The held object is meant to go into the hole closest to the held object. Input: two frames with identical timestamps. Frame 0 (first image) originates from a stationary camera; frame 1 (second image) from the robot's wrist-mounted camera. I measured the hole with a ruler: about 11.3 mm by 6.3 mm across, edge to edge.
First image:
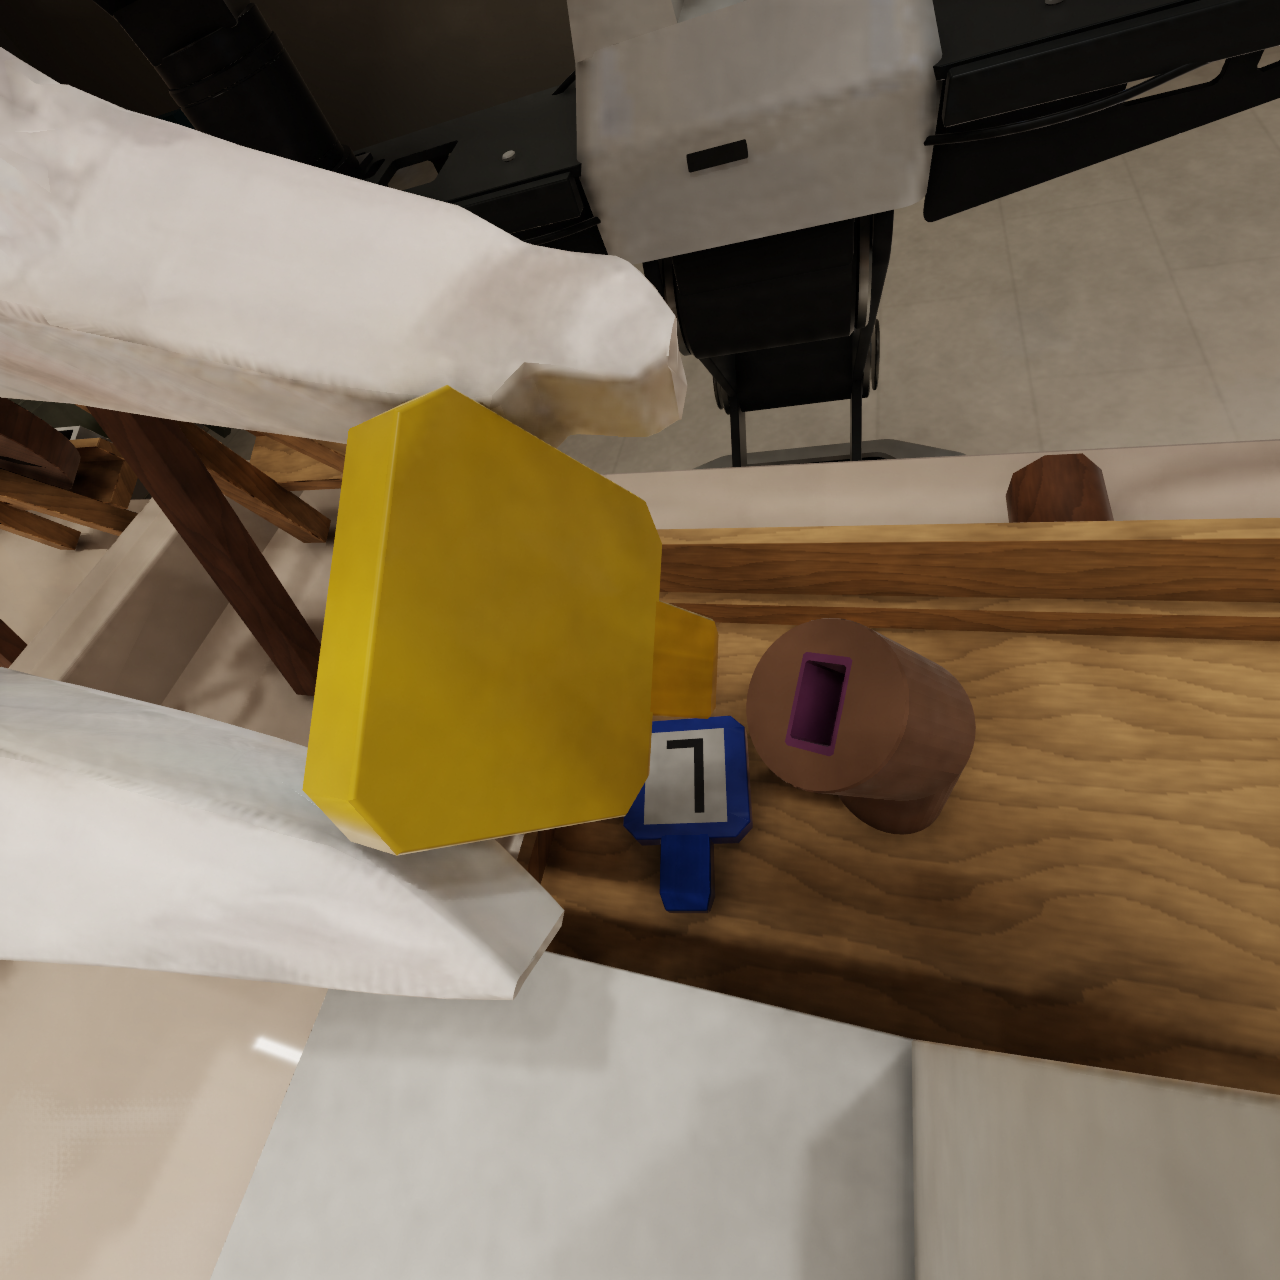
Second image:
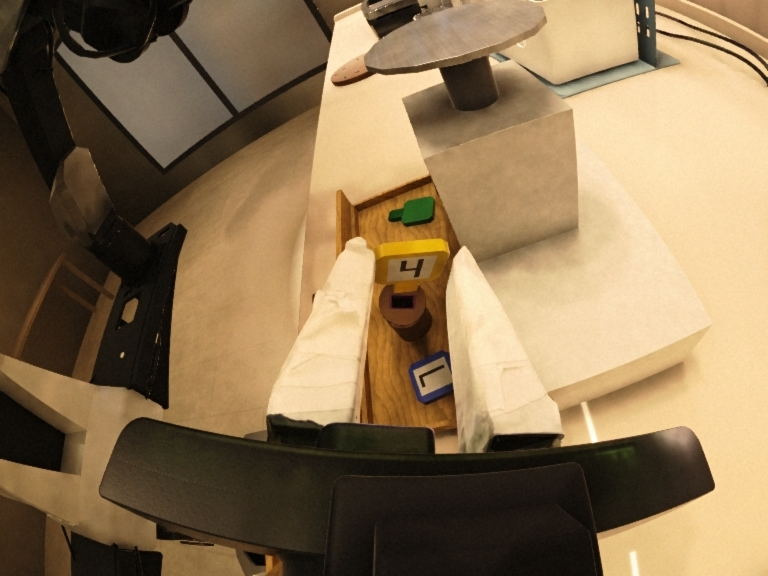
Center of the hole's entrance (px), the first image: (817, 702)
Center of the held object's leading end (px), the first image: (704, 671)
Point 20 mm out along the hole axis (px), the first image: (730, 676)
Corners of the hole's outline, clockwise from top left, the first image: (806, 659), (846, 665), (830, 747), (789, 737)
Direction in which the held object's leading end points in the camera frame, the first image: [0.57, 0.14, 0.81]
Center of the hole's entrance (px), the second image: (402, 301)
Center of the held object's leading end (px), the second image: (404, 289)
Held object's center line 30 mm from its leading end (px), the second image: (410, 258)
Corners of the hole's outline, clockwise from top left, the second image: (391, 295), (413, 296), (413, 308), (391, 307)
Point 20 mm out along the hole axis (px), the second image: (402, 296)
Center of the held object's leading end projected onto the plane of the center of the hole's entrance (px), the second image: (403, 297)
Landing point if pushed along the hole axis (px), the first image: (830, 708)
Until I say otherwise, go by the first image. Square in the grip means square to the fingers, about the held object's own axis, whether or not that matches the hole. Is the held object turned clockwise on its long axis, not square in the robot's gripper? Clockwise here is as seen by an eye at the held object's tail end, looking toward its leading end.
No
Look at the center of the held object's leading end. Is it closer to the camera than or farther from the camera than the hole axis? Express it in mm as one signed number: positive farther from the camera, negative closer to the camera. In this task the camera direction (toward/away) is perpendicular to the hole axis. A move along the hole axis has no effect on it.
-2.1
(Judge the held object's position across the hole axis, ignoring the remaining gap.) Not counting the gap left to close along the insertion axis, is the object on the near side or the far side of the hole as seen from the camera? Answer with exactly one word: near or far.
near
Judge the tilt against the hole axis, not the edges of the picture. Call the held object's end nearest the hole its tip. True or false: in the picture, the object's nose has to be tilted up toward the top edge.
False
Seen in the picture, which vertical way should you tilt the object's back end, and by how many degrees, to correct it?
Up, 2°
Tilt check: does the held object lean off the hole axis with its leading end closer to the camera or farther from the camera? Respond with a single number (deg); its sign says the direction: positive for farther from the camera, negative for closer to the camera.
12
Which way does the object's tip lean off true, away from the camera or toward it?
Away
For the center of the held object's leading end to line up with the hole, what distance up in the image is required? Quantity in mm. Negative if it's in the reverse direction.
0.3
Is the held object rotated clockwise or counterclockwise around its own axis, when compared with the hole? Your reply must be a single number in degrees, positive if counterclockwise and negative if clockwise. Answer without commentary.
9
